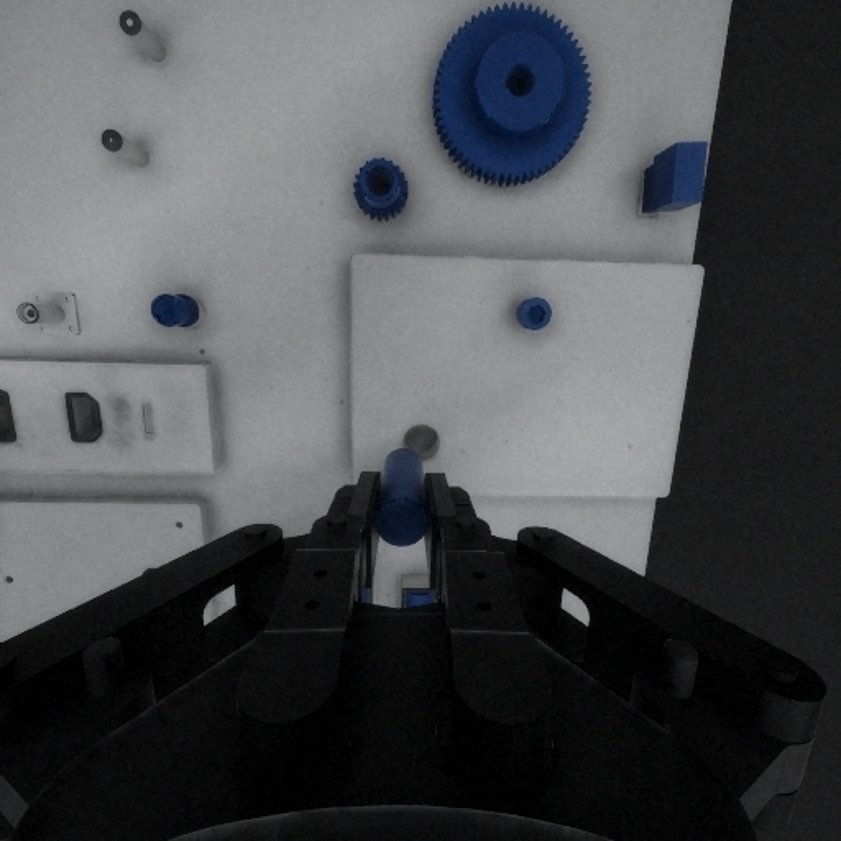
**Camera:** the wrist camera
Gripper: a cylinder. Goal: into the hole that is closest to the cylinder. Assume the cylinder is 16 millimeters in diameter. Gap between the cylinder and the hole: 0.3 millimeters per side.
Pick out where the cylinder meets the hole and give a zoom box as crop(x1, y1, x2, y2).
crop(290, 390, 460, 560)
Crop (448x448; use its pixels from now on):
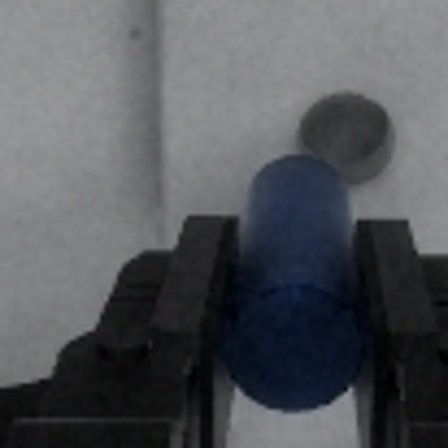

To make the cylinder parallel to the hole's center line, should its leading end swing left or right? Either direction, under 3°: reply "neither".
neither

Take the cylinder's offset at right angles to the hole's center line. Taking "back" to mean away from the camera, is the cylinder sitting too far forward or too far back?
too far back

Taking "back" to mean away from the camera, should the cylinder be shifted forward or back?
forward

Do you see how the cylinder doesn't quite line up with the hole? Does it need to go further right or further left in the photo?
It needs to go further right.
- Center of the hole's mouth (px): (346,140)
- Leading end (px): (298,202)
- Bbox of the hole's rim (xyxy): [297, 93, 394, 186]
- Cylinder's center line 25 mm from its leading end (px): (296,265)
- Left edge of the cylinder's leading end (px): (246,206)
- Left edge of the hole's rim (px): (297,144)
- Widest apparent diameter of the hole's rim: 98 px
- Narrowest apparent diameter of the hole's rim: 93 px
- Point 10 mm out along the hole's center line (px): (348,156)
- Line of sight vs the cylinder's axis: 20°

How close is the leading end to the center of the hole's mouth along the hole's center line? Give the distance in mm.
Hard to tell from this far: about 12 to 34 mm. A closer look would settle it.
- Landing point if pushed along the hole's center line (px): (298,161)
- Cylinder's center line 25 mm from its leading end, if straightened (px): (298,262)
